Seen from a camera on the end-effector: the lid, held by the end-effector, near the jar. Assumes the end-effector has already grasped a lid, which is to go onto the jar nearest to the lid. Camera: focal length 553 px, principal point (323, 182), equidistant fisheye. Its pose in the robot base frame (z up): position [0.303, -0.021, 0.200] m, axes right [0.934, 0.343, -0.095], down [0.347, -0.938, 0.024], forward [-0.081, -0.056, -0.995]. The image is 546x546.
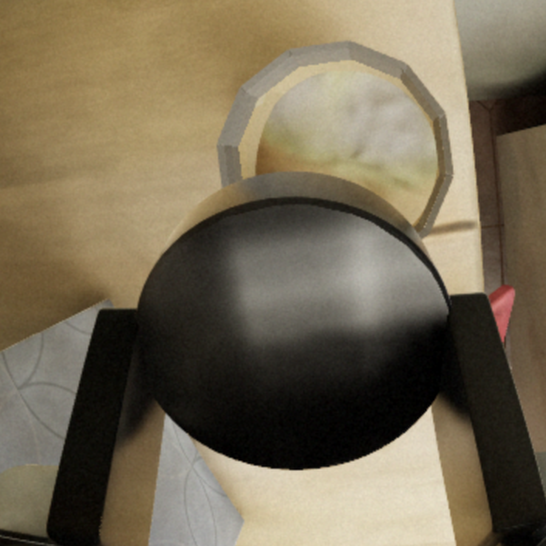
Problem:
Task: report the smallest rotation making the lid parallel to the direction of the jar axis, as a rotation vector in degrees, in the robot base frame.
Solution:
[-10, -12, 0]
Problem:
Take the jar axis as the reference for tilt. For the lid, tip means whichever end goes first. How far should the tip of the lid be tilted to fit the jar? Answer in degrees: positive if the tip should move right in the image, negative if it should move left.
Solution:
+7.8°
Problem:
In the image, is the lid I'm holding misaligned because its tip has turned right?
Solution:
No
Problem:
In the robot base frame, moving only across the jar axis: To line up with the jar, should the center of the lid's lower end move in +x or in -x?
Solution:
-x
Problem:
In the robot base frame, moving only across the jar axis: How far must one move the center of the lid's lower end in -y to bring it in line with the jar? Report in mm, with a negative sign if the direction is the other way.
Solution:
-26
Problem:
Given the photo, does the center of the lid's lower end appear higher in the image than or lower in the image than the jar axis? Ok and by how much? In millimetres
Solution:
lower, 26 mm
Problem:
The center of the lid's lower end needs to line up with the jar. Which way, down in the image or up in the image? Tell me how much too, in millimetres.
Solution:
up, 26 mm
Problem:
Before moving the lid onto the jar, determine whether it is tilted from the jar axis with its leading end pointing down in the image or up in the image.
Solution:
up
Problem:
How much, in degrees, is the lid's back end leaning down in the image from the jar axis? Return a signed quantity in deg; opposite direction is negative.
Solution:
13.1
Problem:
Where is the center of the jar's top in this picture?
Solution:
(333, 159)
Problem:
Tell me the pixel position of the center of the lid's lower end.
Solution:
(294, 311)
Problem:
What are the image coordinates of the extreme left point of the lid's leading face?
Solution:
(154, 312)
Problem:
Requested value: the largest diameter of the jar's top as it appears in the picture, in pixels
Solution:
239 px
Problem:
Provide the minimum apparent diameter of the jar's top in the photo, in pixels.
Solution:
232 px
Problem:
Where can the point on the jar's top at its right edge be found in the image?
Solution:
(454, 159)
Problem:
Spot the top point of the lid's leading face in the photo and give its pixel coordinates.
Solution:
(293, 170)
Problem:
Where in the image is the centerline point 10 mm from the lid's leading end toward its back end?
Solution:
(294, 341)
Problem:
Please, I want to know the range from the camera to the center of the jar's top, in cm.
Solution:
9.7 cm
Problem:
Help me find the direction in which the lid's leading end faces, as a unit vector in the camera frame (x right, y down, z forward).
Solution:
[-0.04, -0.25, 0.97]
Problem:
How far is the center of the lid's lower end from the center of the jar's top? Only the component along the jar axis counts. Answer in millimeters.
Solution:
Hard to tell from nearly end-on: about 0 to 11 mm. A side view would settle it.
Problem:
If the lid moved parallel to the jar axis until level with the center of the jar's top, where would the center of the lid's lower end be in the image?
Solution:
(300, 301)
